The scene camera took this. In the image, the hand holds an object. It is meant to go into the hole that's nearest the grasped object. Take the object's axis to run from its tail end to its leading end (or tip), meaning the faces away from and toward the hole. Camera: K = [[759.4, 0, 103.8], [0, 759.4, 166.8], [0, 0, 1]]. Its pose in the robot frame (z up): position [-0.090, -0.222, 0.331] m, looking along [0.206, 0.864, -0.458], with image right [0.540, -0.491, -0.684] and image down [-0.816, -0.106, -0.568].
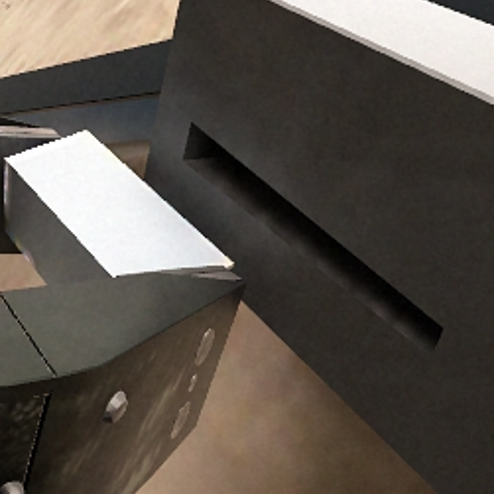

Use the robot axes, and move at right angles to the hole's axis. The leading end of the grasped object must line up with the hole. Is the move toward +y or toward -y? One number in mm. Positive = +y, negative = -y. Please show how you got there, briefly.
Move toward the bottom of the picture ≈ 7.6 mm, along [-0.74, -0.23, -0.63]
Move further from the camera ≈ -30.8 mm, along [-0.18, 0.97, -0.15]
y: 7.6 × -0.23 + -30.8 × 0.97 = -31.6 mm
=> -31.6
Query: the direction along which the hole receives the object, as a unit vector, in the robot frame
[0.64, 0.00, -0.77]
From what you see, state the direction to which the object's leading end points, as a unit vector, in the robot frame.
[0.76, -0.02, -0.65]
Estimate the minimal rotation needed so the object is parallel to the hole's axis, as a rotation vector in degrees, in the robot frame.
[1, 9, 1]
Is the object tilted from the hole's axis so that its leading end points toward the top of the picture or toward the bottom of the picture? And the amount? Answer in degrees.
up, 9 degrees
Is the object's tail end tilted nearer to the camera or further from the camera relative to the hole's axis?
further
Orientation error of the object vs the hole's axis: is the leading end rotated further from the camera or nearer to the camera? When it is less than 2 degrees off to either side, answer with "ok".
nearer
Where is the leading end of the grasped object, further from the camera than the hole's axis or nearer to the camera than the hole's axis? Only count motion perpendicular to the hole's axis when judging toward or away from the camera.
further
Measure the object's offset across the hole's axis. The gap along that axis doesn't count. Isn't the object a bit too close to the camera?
No
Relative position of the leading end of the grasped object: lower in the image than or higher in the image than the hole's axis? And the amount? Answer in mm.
higher, 7.6 mm
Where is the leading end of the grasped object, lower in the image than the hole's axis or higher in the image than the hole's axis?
higher
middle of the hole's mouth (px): (290, 218)
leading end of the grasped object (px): (151, 190)
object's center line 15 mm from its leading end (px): (76, 213)
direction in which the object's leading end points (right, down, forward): [0.87, -0.25, 0.44]
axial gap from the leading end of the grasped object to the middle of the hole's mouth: 3.0 mm
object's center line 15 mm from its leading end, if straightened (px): (76, 199)
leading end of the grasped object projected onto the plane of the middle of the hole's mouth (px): (165, 188)
